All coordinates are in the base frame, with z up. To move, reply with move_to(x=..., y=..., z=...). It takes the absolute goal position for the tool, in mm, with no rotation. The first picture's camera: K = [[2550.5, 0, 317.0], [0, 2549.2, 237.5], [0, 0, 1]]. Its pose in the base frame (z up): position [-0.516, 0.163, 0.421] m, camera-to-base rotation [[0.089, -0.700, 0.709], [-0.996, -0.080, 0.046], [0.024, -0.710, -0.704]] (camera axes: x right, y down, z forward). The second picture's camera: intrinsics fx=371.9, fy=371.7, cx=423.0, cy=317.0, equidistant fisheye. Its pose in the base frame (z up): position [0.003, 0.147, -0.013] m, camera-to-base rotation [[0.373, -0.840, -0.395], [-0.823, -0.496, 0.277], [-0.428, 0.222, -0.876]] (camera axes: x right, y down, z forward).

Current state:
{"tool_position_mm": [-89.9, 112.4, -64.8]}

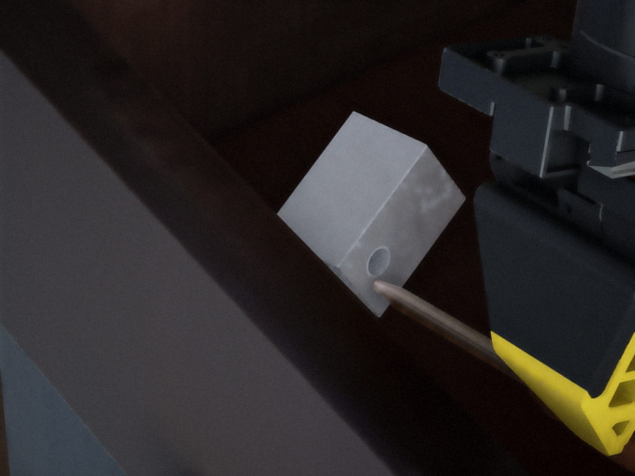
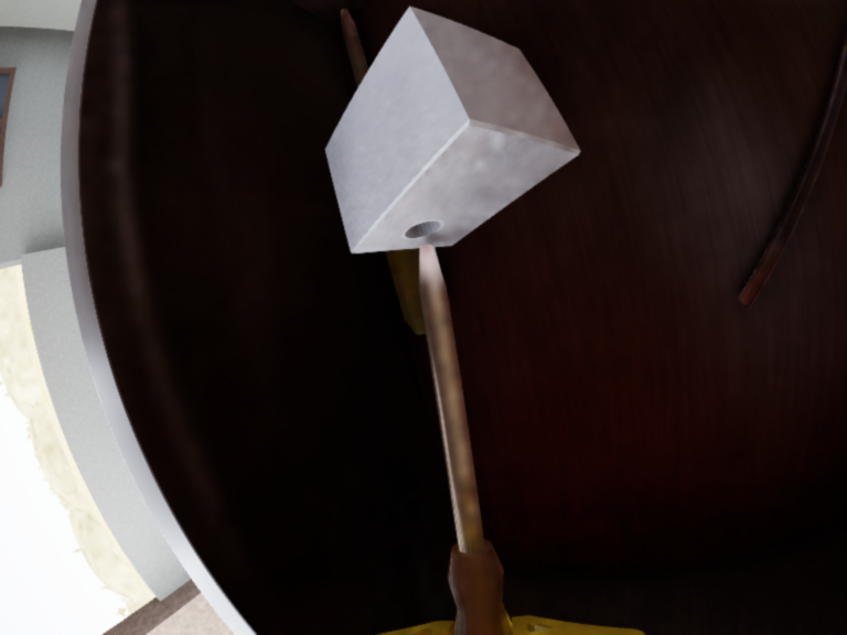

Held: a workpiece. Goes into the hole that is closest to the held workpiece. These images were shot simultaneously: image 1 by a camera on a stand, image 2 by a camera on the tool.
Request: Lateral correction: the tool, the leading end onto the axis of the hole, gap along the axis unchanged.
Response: move_to(x=-86.8, y=111.3, z=-59.4)
